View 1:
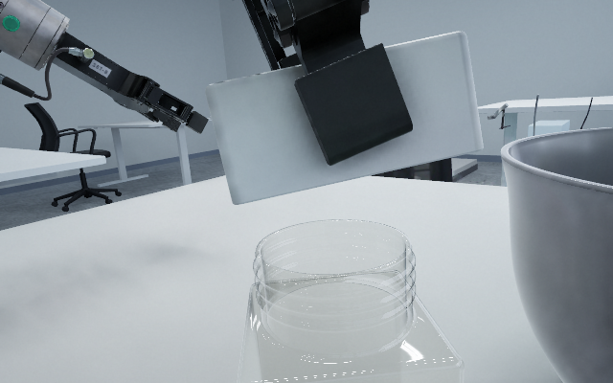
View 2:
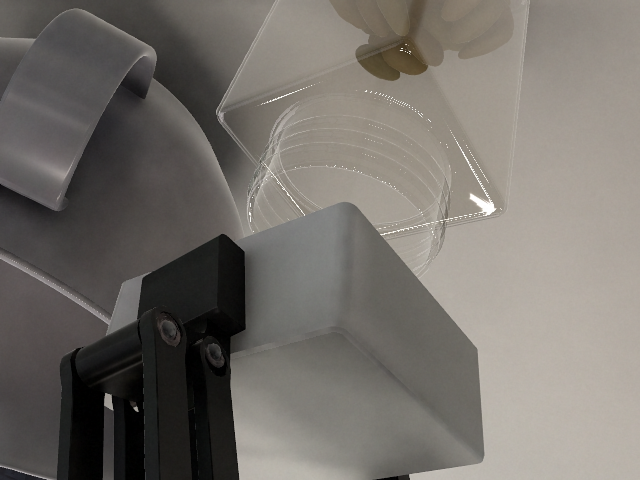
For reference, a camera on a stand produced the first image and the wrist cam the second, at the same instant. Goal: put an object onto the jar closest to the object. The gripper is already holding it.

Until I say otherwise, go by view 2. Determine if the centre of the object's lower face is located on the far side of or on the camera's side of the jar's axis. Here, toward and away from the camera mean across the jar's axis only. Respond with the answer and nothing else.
Far side

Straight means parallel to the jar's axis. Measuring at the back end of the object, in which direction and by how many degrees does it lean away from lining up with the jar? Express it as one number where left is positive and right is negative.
-9.3°

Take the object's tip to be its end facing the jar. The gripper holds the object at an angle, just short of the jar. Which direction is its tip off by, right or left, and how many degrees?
Left, 9.3 degrees

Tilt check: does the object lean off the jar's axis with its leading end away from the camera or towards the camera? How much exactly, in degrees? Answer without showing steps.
Away, 1.7°

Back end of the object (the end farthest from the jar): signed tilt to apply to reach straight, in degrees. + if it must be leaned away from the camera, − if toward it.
1.7°
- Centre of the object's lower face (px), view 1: (341, 167)
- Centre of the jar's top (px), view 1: (332, 242)
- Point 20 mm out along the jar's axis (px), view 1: (328, 176)
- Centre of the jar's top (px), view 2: (339, 234)
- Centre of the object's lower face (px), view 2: (304, 318)
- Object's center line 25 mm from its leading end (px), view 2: (292, 426)
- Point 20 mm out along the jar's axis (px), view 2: (318, 304)
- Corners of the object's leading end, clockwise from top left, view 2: (117, 283), (350, 197), (481, 351), (274, 399)
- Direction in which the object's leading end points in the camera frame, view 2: [0.08, -0.77, 0.63]
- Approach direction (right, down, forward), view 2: [0.25, -0.75, 0.61]
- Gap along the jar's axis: 22.0 mm
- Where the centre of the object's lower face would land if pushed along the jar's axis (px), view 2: (328, 242)
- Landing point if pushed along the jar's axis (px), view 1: (344, 239)

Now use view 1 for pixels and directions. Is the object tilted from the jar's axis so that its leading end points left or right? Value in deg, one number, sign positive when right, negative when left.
8.6

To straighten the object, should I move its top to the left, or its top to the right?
Top to the right

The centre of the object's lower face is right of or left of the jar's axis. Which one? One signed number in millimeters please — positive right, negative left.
3.8

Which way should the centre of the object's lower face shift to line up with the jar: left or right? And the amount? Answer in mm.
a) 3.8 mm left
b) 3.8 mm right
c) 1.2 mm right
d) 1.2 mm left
a
